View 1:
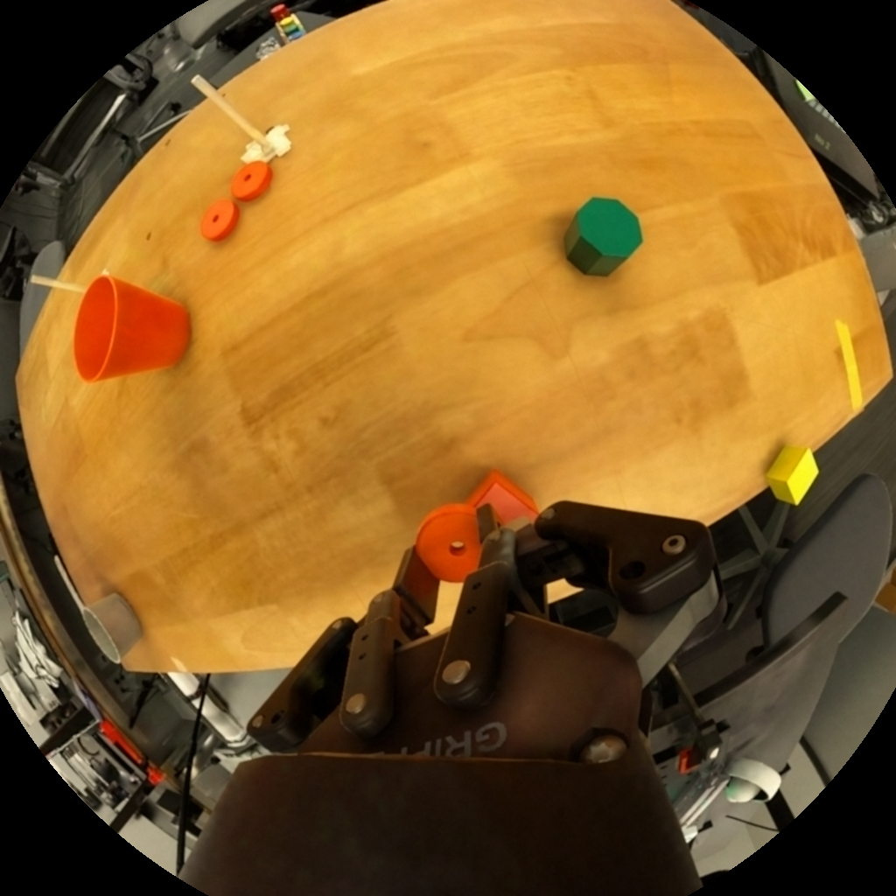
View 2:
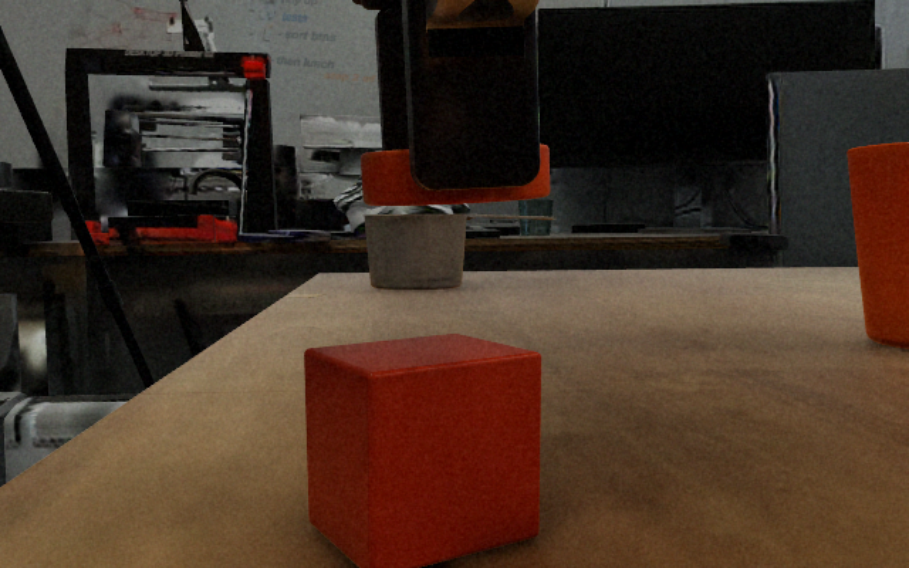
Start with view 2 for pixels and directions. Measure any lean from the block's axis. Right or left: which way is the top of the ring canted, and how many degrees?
Left, 2 degrees

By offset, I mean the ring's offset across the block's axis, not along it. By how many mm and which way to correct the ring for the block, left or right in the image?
7.1 mm left

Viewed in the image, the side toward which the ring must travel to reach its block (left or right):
Left

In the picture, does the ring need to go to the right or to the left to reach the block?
It needs to go to the left.

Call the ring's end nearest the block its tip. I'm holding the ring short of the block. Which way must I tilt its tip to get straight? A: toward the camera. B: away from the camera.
A

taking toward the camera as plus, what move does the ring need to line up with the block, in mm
+21.5 mm

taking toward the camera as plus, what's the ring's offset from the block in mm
-21.5 mm
